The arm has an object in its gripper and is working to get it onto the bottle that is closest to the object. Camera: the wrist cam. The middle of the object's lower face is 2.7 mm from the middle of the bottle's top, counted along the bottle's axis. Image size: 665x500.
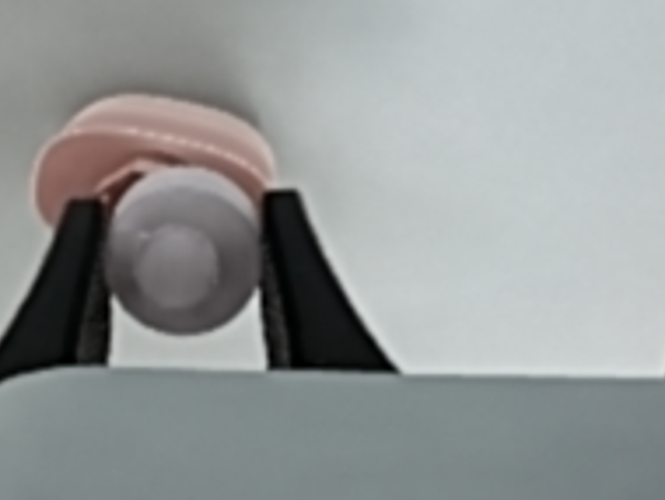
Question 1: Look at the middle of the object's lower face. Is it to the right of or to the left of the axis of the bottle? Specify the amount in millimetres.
right, 7.6 mm
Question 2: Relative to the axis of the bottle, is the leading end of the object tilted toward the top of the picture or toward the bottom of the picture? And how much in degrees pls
up, 5.8 degrees
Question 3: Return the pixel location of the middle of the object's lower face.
(185, 236)
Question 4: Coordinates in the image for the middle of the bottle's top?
(142, 226)
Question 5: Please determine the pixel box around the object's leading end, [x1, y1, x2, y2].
[111, 164, 259, 305]
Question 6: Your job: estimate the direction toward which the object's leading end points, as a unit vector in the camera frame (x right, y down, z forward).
[0.03, -0.36, 0.93]
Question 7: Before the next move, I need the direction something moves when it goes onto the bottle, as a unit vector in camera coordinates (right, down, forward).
[0.04, -0.26, 0.96]
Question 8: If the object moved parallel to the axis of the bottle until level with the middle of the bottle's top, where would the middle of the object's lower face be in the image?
(186, 233)
